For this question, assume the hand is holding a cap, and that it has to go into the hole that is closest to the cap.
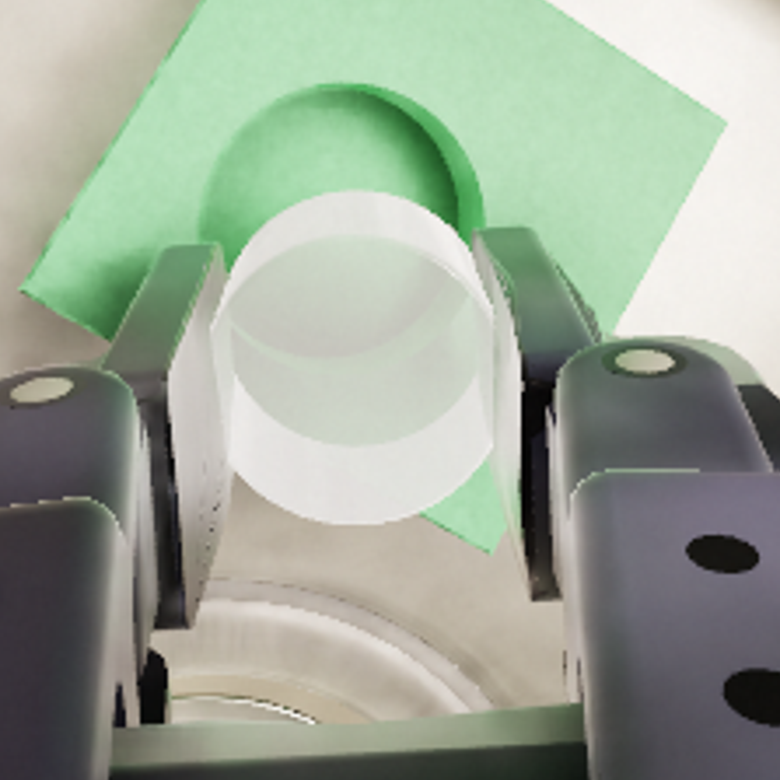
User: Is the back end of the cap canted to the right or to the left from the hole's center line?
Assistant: left

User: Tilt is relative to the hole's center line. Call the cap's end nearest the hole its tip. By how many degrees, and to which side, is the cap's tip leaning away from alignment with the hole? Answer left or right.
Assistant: 11 degrees, right

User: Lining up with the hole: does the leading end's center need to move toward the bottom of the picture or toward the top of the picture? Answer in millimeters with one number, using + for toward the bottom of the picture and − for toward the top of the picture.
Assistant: -9.8

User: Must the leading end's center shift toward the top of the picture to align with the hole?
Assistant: yes

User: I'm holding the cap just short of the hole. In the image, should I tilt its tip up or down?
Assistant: Down

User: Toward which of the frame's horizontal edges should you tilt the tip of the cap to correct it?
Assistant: Toward the bottom edge
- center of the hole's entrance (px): (345, 228)
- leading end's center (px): (356, 321)
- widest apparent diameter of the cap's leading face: 267 px
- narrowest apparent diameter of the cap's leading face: 254 px
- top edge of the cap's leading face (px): (356, 190)
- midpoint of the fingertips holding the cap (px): (356, 332)
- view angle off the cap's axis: 20°
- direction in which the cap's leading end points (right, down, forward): [-0.01, -0.16, 0.99]

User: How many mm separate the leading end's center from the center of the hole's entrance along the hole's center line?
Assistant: Can't tell exactly from nearly end-on: probably 1 to 15 mm. A look from the side would settle it.
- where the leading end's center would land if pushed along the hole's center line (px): (347, 314)
